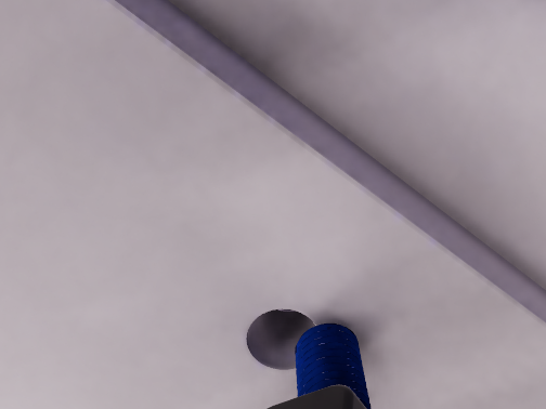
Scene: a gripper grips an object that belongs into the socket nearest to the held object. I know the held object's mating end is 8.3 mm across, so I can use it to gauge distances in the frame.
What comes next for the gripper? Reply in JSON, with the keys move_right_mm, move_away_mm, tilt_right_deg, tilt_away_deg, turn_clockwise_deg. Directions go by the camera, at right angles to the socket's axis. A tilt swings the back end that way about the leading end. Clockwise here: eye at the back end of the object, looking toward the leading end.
{"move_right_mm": -5.6, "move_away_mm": 0.2, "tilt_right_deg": -4, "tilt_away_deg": 0, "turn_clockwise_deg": 0}
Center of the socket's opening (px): (283, 341)
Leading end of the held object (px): (326, 347)
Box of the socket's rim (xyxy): [247, 311, 318, 369]
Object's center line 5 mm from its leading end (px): (329, 372)
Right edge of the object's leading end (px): (359, 347)
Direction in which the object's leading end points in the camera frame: [-0.09, -0.39, 0.92]
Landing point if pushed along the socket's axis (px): (326, 341)
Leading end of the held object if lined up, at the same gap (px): (282, 347)
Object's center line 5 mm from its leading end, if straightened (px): (327, 373)
